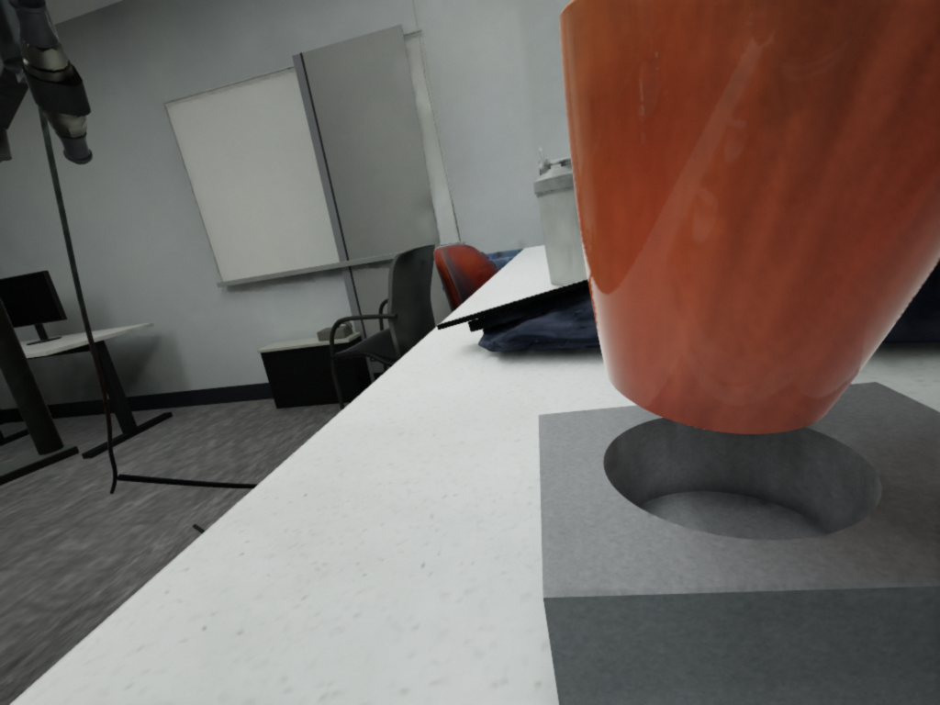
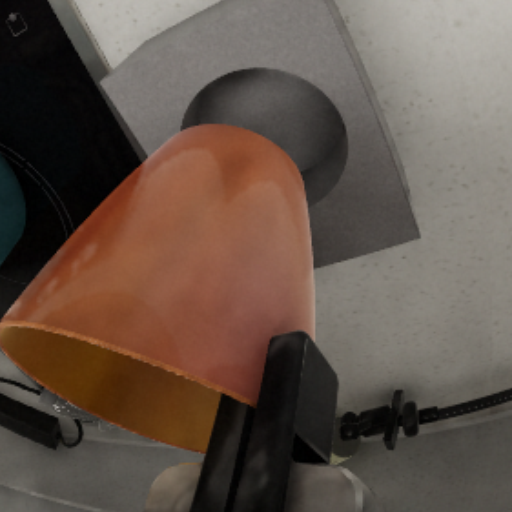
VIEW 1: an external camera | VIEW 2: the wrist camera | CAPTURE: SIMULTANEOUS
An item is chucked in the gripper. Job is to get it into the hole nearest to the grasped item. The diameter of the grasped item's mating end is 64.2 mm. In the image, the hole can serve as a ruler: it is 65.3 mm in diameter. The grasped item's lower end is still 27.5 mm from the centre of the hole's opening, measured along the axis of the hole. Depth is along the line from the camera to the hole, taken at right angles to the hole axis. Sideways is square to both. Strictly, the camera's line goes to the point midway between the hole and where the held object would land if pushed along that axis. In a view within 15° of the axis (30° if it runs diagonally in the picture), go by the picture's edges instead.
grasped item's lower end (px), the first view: (707, 378)
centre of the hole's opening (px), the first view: (724, 461)
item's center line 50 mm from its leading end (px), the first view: (749, 167)
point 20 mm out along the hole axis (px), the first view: (723, 395)
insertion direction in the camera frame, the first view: [0.16, 0.95, 0.26]
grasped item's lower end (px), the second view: (230, 182)
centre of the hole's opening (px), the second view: (262, 148)
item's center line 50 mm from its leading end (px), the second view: (180, 312)
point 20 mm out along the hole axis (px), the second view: (256, 177)
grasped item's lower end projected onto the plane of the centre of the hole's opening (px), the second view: (242, 141)
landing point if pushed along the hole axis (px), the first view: (710, 474)

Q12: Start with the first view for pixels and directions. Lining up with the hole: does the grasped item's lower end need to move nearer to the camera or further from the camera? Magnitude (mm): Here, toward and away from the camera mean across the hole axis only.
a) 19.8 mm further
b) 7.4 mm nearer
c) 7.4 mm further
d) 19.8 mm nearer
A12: c

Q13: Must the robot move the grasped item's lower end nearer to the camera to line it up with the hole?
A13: no

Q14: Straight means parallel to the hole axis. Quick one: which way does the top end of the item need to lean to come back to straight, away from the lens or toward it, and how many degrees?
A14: Away from the lens, 7°

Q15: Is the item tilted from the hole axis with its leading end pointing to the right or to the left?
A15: left

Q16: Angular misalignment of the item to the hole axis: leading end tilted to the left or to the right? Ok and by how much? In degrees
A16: left, 10 degrees

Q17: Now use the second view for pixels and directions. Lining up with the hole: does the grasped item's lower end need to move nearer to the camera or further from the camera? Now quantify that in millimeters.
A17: further, 0.6 mm
